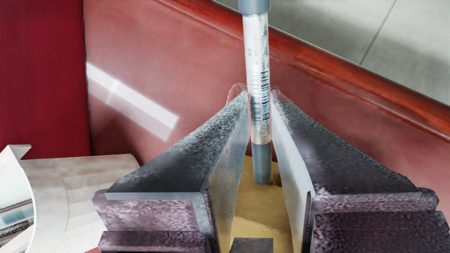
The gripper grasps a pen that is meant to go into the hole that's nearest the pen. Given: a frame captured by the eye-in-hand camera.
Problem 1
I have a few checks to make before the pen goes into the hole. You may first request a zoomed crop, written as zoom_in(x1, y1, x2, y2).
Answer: zoom_in(210, 130, 320, 240)
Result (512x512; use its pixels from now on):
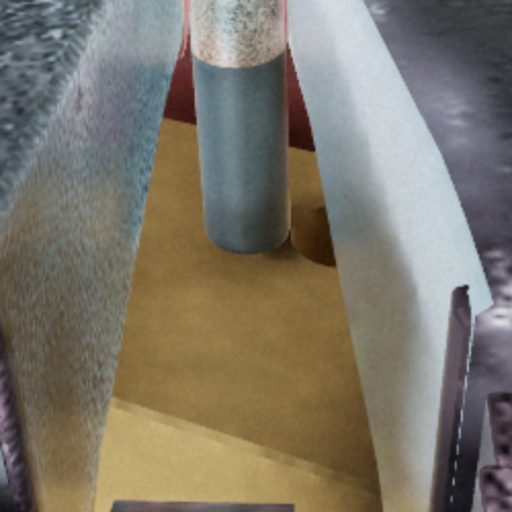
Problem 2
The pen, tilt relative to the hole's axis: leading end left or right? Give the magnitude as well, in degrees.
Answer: Left, 1 degree
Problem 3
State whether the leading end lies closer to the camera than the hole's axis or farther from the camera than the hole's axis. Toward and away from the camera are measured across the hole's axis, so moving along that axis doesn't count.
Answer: Closer
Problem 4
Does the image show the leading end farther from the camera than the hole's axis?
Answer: No
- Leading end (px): [247, 232]
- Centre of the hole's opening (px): [344, 234]
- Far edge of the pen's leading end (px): [247, 207]
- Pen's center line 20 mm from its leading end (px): [239, 64]
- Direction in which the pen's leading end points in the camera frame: [0.09, 0.88, 0.47]
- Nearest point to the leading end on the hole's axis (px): [344, 217]
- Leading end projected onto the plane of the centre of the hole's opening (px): [249, 249]
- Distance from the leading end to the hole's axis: 10 mm
